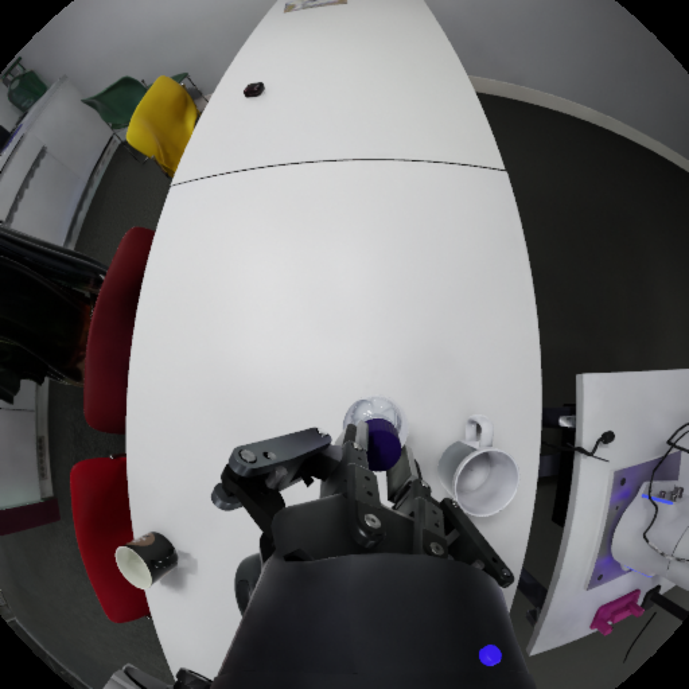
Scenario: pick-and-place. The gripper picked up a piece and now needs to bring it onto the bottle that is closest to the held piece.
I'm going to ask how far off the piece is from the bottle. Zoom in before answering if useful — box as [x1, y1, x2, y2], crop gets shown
[310, 360, 450, 500]
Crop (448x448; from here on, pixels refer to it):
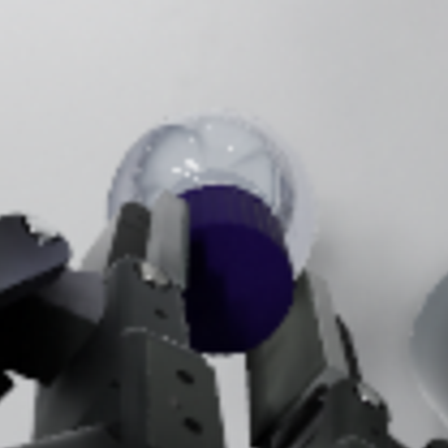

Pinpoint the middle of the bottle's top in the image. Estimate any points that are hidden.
(214,230)

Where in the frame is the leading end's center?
(214,246)

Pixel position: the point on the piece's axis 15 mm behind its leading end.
(218,272)

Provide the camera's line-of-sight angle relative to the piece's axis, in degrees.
22

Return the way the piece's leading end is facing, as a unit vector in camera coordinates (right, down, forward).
[0.05, -0.07, 1.00]

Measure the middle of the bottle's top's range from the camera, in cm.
24.7 cm

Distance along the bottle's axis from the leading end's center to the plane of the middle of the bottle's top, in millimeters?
Can't tell exactly from nearly end-on: about 28 to 54 mm. A side view would help.

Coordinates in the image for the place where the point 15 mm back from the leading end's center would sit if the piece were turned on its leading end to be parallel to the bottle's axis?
(215,255)

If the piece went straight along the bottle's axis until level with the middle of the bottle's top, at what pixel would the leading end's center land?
(212,228)

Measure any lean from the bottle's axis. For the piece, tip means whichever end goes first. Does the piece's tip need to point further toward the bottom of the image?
Yes

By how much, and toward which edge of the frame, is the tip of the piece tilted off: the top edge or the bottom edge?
14° toward the top edge
